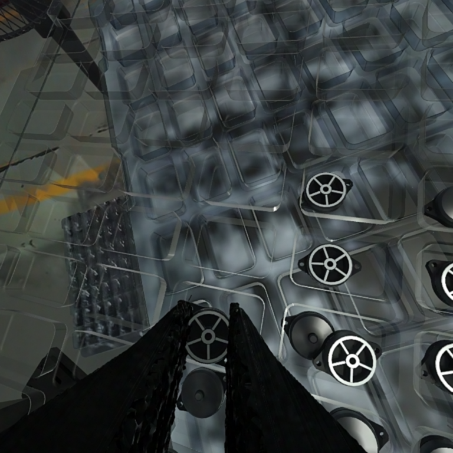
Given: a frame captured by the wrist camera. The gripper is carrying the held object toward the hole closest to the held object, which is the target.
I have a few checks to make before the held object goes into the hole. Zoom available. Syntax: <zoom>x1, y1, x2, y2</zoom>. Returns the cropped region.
<zoom>150, 230, 320, 400</zoom>
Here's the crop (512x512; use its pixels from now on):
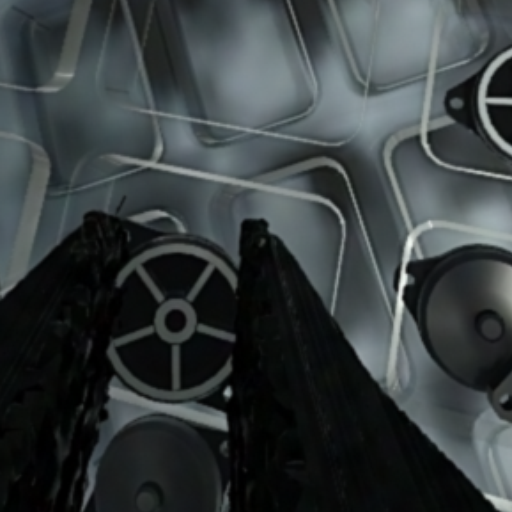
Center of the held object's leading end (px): (176,310)
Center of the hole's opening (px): (193,264)
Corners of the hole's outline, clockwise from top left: (83,145), (351,199), (321,401), (41,325)
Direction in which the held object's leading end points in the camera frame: [-0.05, 0.21, 0.98]
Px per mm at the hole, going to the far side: 6.7
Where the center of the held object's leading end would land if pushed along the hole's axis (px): (203,299)
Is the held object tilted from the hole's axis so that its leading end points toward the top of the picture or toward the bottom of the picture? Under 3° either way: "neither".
Up
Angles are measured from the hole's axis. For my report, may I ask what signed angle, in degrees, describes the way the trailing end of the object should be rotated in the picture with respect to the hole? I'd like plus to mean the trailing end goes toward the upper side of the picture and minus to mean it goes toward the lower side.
+8°
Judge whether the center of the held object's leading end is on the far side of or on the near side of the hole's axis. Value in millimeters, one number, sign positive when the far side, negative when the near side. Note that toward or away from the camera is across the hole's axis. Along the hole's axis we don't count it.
-0.1
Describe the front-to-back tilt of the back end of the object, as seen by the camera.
Leaning toward the camera
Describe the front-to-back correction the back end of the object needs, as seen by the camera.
Leaning away from the camera
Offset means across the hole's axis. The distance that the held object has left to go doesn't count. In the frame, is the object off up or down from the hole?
down
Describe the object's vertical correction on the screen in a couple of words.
Move it up
